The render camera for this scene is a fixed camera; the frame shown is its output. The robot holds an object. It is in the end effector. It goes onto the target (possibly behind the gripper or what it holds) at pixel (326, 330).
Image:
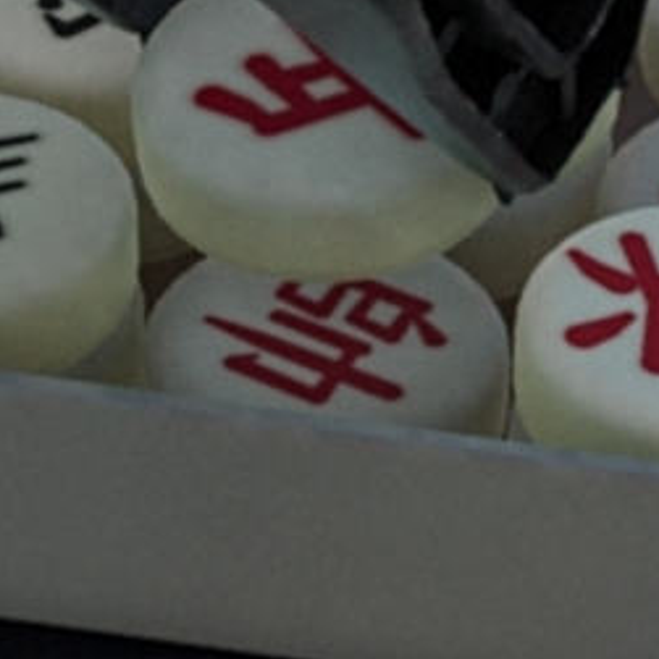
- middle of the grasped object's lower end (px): (333, 160)
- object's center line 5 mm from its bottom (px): (328, 108)
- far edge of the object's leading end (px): (333, 33)
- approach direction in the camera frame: [-0.09, 0.78, 0.62]
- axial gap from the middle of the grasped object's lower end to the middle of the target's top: 15.5 mm
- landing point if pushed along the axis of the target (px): (330, 330)
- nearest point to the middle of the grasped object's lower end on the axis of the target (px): (328, 159)
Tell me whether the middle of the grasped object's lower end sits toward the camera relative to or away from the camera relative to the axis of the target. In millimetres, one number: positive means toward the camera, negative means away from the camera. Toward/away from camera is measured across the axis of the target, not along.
0.0
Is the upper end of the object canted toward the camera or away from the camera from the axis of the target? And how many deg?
toward, 7°
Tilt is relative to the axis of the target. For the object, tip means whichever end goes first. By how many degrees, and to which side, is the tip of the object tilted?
4° to the right
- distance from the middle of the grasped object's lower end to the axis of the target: 0.3 mm
